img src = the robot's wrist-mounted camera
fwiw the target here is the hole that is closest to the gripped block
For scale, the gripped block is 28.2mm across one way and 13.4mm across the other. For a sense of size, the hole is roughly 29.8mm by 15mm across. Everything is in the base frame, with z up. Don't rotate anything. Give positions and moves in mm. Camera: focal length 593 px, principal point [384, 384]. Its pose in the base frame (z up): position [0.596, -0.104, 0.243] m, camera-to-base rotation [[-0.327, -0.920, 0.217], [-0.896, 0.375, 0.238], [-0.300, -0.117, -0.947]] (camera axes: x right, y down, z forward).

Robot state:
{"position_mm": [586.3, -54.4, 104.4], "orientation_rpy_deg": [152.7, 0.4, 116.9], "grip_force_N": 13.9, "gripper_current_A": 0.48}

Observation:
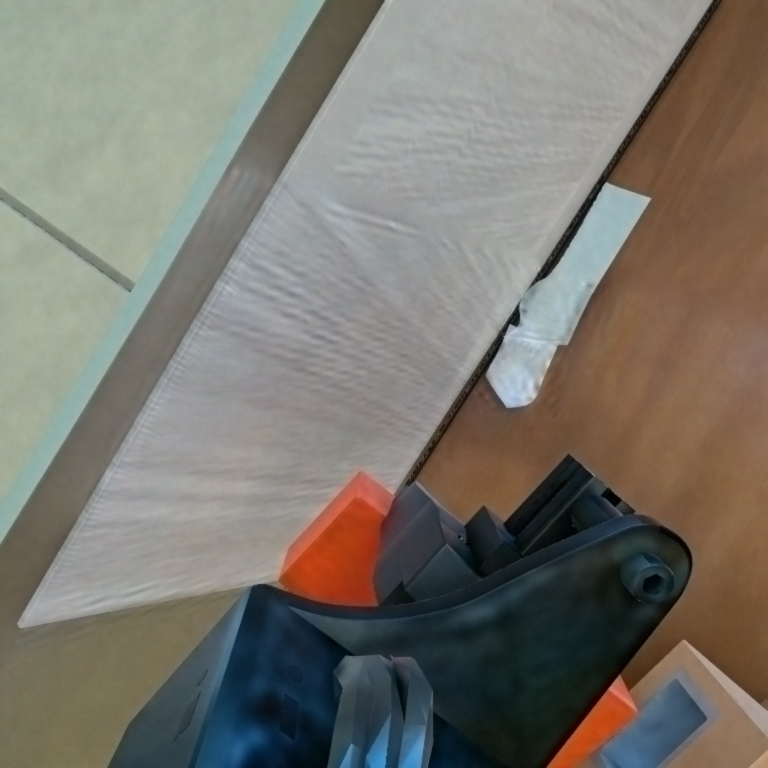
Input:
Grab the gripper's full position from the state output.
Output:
[586.3, -54.4, 104.4]
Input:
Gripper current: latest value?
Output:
0.48 A
